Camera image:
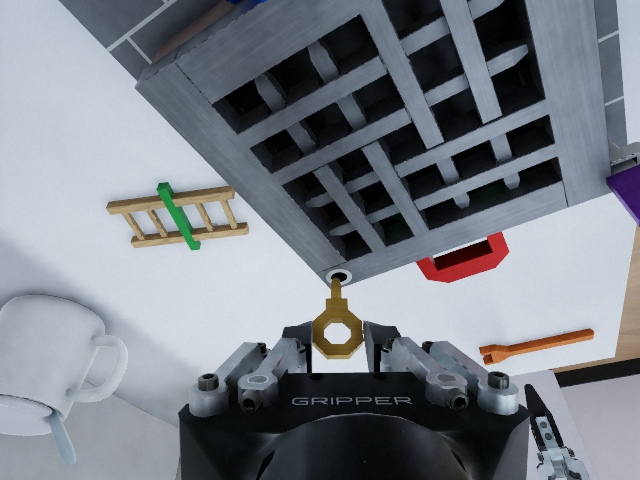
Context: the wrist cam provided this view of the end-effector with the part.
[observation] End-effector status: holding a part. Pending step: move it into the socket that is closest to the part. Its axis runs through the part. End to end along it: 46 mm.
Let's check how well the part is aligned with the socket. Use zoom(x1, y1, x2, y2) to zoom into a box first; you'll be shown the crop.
zoom(260, 240, 360, 340)
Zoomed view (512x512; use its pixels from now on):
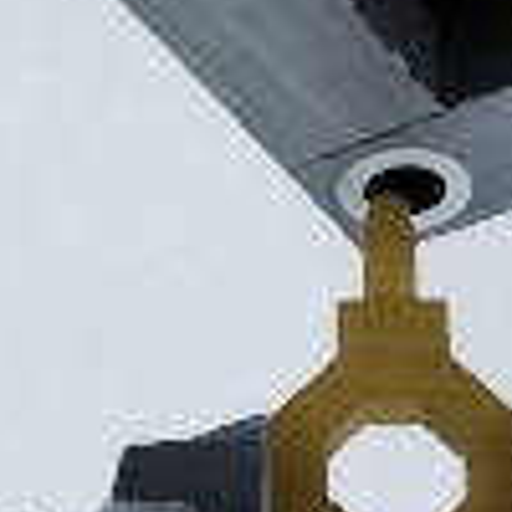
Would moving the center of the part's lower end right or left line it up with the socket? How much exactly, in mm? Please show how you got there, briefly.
Leading end at (387, 199), socket at (404, 190)
Gap along the axis ≈ 3.3 mm
Pushed straight in, it lands at (386, 176)
Its miss has a component of 17.5 px left
Scale that way ≈ 8.93 px/mm
Offset = 17.5 / 8.93 = 2.0 mm
Answer: right, 2.0 mm
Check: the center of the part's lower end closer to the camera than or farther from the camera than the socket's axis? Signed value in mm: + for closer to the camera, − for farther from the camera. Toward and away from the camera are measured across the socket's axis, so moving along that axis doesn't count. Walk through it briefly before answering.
Leading end at (387, 199), socket at (404, 190)
Gap along the axis ≈ 3.3 mm
Pushed straight in, it lands at (386, 176)
Its miss has a component of 15.5 px closer to the camera
Scale that way ≈ 5.46 px/mm
Offset = 15.5 / 5.46 = 2.8 mm
Answer: +2.8
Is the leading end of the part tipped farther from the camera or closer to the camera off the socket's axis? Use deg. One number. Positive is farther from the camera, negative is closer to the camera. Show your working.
If it were straight, the part would be seen about 53° from end-on
It's seen about 61° from end-on
Its rear end leans 61 - 53 = 8° farther from the camera, so its leading end points closer to the camera
Answer: -8
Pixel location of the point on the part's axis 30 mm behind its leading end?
(395, 454)
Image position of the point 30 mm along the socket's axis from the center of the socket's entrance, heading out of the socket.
(419, 422)
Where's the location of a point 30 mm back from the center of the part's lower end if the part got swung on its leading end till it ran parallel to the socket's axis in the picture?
(401, 436)
